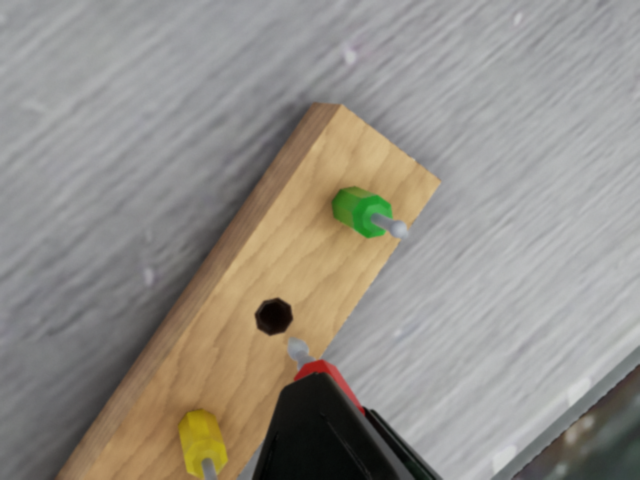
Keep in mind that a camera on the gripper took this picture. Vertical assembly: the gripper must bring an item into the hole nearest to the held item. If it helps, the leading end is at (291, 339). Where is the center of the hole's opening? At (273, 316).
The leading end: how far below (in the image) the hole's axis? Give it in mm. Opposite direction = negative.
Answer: 1.5

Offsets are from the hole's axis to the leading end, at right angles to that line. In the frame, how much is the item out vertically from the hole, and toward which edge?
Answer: 1.5 mm, toward the bottom edge

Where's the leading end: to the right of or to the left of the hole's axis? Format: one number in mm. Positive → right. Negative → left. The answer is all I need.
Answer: 1.3

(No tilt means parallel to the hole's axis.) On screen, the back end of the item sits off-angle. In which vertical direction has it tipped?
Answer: Down

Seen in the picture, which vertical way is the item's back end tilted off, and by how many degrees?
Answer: Down, 10°

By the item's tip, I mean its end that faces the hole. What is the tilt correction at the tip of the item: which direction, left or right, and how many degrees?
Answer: Right, 3°

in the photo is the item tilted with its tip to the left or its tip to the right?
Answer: left

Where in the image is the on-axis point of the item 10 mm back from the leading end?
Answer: (305, 362)

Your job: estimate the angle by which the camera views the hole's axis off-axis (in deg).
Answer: 21

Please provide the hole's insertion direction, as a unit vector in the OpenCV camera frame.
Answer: [-0.27, -0.19, 0.94]

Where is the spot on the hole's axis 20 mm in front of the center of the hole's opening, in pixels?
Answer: (293, 343)

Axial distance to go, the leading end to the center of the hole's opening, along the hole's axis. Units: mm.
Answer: 13.0 mm

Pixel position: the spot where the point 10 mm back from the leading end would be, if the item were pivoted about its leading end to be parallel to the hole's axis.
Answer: (302, 354)

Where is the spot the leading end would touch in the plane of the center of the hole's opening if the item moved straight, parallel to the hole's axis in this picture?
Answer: (279, 322)

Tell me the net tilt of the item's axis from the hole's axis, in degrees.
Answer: 11
